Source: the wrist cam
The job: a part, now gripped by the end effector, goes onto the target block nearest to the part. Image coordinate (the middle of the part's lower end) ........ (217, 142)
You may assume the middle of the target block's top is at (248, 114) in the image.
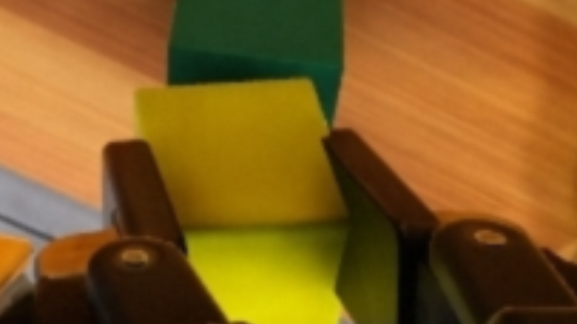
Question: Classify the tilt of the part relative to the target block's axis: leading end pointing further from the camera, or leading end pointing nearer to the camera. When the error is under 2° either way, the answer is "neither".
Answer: Further
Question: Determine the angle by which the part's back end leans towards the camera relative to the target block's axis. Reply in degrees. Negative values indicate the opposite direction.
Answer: 4
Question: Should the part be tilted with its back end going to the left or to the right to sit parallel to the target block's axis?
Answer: Left
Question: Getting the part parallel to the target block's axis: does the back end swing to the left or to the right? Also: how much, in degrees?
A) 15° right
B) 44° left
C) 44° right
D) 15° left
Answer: D
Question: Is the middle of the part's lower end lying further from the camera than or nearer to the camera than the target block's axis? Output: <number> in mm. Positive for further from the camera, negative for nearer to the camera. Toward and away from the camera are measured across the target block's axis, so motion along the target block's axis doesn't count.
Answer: 1
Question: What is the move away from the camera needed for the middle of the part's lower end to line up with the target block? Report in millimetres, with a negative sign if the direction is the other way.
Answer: -1
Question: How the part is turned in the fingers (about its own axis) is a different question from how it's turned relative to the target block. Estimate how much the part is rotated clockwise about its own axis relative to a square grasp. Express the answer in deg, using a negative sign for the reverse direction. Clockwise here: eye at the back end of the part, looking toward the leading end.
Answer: -2
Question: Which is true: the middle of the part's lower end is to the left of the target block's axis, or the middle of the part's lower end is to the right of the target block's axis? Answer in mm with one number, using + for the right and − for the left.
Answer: -5
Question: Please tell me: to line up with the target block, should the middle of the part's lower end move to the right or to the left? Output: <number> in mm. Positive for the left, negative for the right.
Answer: -5
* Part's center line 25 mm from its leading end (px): (246, 265)
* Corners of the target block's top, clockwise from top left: (166, 46), (346, 66), (324, 177), (162, 155)
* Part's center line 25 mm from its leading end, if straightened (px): (204, 270)
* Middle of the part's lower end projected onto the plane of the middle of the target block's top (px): (220, 115)
